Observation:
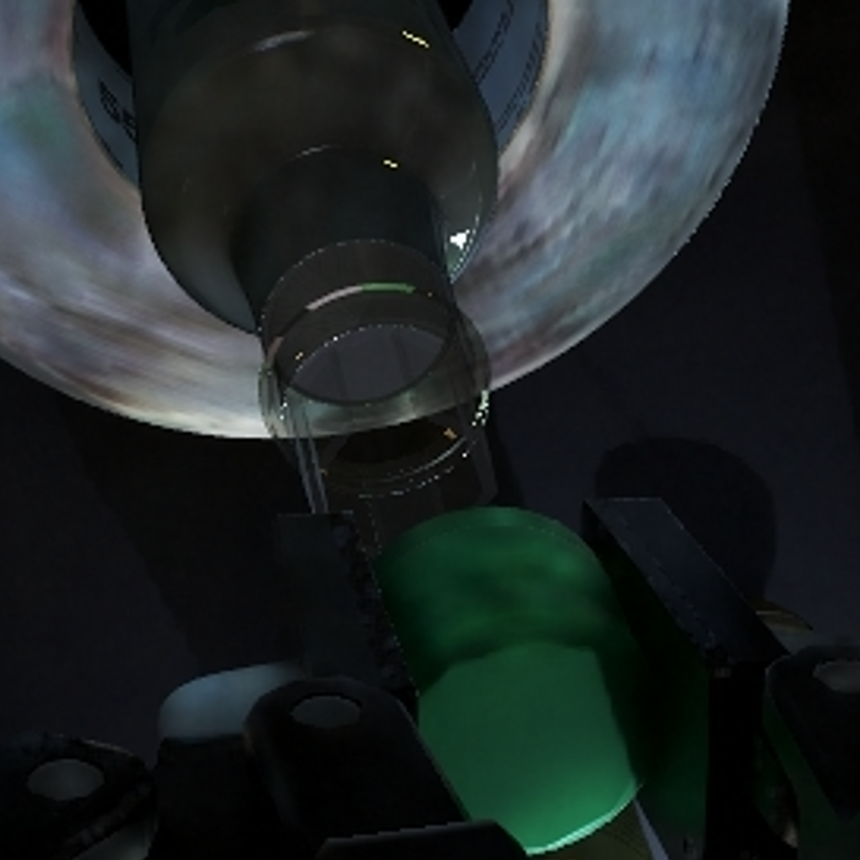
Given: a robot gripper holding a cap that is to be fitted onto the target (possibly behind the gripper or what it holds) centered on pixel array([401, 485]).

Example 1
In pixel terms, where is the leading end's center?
(476, 619)
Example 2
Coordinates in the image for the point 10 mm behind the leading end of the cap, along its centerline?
(499, 686)
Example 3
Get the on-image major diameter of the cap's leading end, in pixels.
271
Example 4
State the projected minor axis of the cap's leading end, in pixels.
217
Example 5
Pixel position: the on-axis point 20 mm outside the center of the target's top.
(435, 616)
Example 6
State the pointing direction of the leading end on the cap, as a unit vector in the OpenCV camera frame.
[-0.11, -0.45, 0.89]
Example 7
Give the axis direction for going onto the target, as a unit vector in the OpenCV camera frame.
[-0.10, -0.53, 0.84]
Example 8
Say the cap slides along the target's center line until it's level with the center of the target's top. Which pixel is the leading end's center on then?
(437, 487)
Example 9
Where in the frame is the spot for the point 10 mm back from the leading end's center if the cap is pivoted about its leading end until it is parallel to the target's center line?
(498, 695)
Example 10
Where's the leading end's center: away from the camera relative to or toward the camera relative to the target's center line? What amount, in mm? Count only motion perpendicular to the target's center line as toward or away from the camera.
1.5 mm away
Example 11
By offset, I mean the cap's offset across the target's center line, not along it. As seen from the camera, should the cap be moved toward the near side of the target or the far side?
near
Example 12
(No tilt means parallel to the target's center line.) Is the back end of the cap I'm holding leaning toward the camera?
Yes.
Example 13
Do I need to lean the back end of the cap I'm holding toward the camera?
No.
